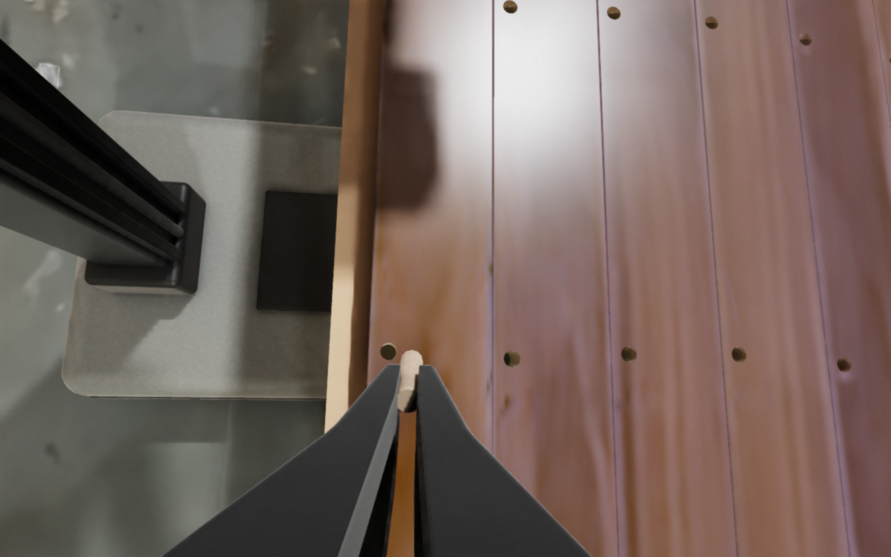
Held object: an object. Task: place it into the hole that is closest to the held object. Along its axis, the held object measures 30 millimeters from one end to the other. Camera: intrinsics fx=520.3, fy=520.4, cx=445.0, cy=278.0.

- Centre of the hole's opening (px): (389, 351)
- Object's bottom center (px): (411, 360)
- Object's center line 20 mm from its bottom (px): (409, 385)
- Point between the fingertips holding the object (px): (409, 387)
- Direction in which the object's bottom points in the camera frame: [-0.04, -0.11, 0.99]
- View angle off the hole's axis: 3°
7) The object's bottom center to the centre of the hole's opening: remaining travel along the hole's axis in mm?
Hard to tell when looking along the axis: probably 21 to 38 mm. A look from the side would settle it.
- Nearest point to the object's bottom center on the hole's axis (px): (392, 346)
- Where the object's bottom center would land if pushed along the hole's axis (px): (404, 362)
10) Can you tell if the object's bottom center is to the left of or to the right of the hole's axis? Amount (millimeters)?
4.8 mm right
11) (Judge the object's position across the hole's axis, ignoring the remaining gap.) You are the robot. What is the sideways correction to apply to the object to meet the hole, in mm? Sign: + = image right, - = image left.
-4.8 mm
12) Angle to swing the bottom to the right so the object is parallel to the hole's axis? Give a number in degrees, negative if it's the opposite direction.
-5
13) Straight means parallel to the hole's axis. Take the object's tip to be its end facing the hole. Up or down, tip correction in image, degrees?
Down 17°
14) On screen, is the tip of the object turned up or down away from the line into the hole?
up
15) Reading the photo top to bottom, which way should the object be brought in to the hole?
Toward the top
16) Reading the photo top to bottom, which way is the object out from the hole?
Toward the bottom
